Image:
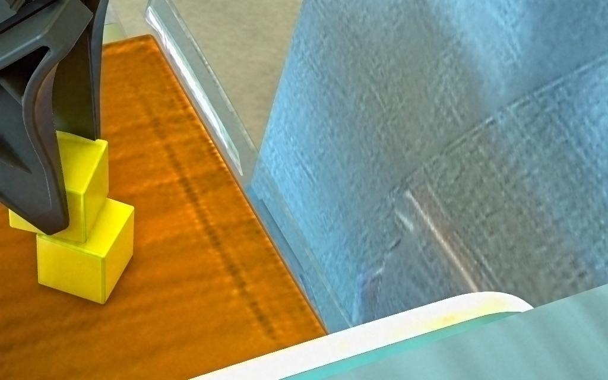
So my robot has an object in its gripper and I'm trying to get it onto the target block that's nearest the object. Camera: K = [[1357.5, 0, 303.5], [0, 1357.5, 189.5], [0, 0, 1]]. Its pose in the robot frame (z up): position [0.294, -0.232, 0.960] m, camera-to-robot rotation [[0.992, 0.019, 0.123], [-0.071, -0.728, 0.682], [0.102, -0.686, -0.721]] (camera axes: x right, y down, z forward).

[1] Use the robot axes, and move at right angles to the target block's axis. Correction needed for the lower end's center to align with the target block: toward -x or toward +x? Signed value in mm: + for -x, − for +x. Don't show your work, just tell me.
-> -10.1
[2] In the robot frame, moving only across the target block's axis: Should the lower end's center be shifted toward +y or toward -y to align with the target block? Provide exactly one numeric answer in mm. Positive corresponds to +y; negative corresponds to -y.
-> -4.5
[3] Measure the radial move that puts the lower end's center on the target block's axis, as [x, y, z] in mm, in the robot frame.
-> [10.1, -4.5, 0.0]
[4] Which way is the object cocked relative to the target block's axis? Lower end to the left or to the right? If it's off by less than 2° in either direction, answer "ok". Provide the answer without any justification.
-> ok
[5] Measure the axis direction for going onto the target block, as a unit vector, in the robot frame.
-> [0.00, 0.00, -1.00]
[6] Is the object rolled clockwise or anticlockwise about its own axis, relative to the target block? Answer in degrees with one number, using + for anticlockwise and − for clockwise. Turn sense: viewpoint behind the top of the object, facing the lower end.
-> 7
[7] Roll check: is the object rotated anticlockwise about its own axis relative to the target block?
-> Yes
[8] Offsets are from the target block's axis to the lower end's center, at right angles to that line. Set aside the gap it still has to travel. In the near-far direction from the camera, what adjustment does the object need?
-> Move it nearer the camera.
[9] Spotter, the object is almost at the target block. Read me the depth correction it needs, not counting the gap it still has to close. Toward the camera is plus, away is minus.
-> +5.2 mm
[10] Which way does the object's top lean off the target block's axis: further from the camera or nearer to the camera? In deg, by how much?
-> 1° nearer
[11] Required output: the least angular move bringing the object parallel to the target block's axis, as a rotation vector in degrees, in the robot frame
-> [-1, 1, 0]
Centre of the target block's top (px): (85, 220)
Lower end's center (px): (60, 209)
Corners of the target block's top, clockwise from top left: (68, 183), (135, 205), (104, 258), (34, 235)
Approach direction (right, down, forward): [-0.10, 0.69, 0.72]
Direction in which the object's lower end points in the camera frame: [-0.09, 0.67, 0.74]
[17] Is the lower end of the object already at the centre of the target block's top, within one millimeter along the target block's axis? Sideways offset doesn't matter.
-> Yes
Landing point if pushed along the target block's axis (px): (60, 211)
